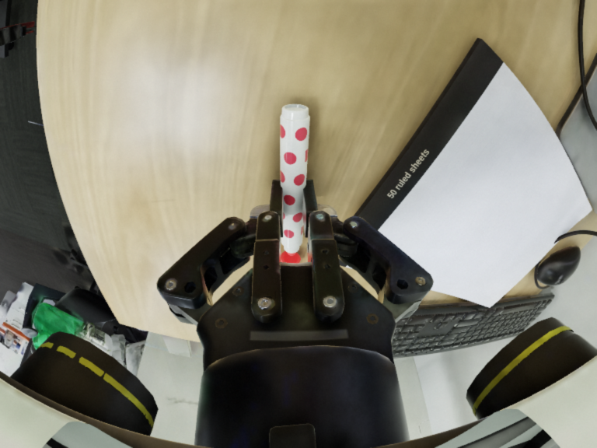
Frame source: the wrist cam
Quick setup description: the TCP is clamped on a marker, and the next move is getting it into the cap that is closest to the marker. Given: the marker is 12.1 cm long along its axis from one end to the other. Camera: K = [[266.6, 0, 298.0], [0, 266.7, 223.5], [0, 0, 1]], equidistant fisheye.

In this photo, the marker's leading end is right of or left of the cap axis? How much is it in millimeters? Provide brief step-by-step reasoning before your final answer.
Leading end at (291, 253), cap at (290, 257)
Gap along the axis ≈ 8.4 mm
Pushed straight in, it lands at (289, 260)
Its miss has a component of 0.3 px left
Scale that way ≈ 1.17 px/mm
Offset = 0.3 / 1.17 = 0.3 mm
So: 0.3 mm left

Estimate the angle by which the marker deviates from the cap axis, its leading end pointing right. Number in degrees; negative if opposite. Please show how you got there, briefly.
Leading end at (291, 253)
50 mm back along its center line: (292, 206)
If it were straight, that would be at (303, 206)
The difference has a component of 10.6 px left
At about 1.42 px/mm, that's 10.6 / 1.42 = 7.5 mm
Its tail end leans asin(7.5 / 50) = 9° that way, so its leading end points right
So: +9

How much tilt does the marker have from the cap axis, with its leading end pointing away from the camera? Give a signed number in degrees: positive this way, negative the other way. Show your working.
If it were straight, the marker would be seen about 43° from end-on
It's seen about 42° from end-on
Its tail end leans 43 - 42 = 1° towards the camera, so its leading end points away from the camera
So: +1
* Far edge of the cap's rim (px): (292, 252)
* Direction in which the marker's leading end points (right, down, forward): [-0.03, 0.75, 0.67]
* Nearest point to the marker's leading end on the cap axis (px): (292, 251)
